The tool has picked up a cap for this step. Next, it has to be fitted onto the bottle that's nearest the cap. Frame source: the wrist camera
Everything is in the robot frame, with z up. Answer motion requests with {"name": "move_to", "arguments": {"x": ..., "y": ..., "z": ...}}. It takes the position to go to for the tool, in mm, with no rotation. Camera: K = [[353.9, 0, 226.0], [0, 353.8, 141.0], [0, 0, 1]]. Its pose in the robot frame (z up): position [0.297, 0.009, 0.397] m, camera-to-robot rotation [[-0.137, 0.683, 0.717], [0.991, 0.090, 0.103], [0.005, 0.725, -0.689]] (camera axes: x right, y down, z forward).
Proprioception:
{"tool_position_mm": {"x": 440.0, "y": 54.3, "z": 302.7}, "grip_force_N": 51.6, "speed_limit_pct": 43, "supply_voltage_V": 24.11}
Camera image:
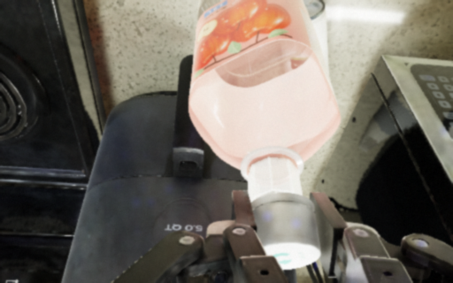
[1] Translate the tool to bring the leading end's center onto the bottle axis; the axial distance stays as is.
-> {"name": "move_to", "arguments": {"x": 442.8, "y": 53.5, "z": 302.7}}
